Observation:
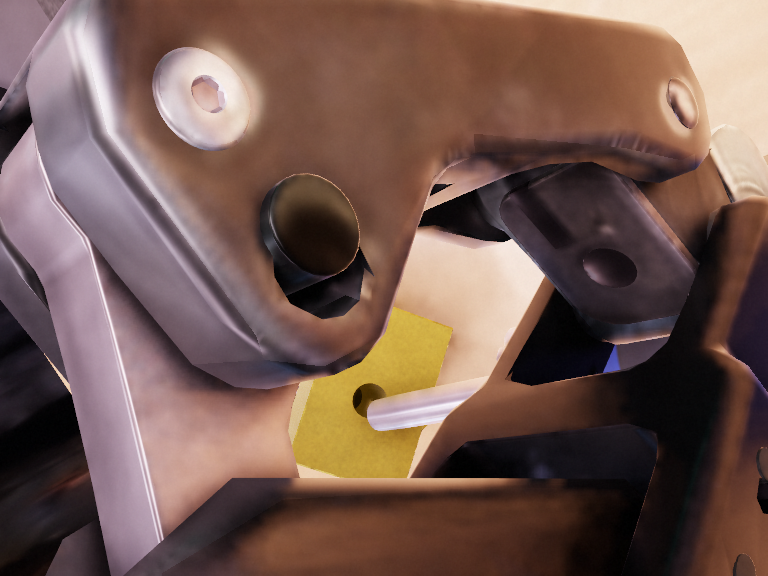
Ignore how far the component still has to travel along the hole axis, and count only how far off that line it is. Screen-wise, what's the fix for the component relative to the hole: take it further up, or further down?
Take it further up on the screen.

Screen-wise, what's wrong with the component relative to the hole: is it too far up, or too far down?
It's too far down on the screen.

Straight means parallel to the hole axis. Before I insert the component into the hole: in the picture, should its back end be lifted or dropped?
Dropped

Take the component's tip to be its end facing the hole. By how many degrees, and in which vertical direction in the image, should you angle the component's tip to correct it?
9° up

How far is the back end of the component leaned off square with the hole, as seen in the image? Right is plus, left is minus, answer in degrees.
25°

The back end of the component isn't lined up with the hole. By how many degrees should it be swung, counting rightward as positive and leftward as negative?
-25°

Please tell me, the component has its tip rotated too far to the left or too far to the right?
Too far to the left.
